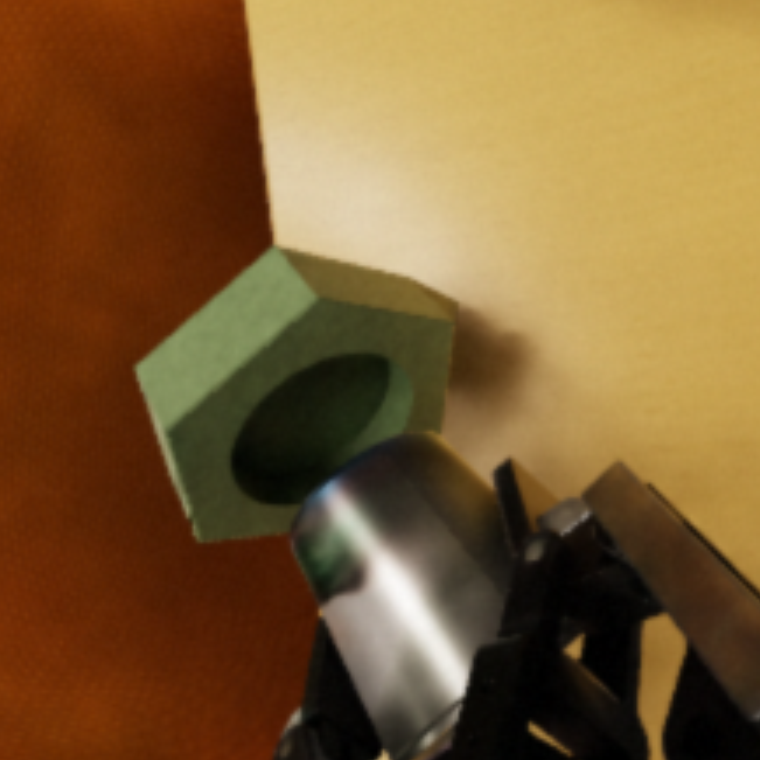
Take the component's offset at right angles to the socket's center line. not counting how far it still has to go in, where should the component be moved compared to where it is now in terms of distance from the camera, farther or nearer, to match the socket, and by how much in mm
nearer, 18.7 mm

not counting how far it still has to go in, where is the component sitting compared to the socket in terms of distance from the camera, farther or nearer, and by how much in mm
farther, 18.7 mm

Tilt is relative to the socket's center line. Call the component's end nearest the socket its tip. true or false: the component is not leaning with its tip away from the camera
true
